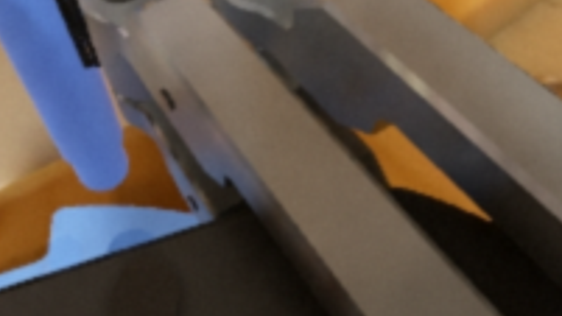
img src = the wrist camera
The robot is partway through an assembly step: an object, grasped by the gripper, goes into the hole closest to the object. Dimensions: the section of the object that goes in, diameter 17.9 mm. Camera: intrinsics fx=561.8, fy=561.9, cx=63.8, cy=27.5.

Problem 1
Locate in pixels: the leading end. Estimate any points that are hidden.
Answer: (103, 167)
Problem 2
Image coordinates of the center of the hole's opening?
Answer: (132, 252)
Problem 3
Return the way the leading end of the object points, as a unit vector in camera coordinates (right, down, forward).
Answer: [0.26, 0.64, 0.72]
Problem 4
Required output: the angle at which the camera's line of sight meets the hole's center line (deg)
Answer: 34 deg
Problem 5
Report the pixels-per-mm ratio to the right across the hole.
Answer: 2.8
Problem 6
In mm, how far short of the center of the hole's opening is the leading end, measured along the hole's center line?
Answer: 30.9 mm
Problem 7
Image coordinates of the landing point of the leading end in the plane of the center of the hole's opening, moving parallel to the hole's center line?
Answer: (126, 219)
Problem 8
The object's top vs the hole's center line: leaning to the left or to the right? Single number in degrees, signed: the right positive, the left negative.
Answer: 0
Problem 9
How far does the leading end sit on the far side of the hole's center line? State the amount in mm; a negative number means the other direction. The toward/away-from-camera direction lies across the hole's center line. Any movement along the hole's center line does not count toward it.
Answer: 13.5
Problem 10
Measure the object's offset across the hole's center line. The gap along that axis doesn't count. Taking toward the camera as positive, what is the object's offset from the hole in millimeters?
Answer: -13.5 mm
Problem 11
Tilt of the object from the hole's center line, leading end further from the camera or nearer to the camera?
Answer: Further
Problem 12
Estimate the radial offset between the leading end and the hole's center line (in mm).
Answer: 13.8 mm
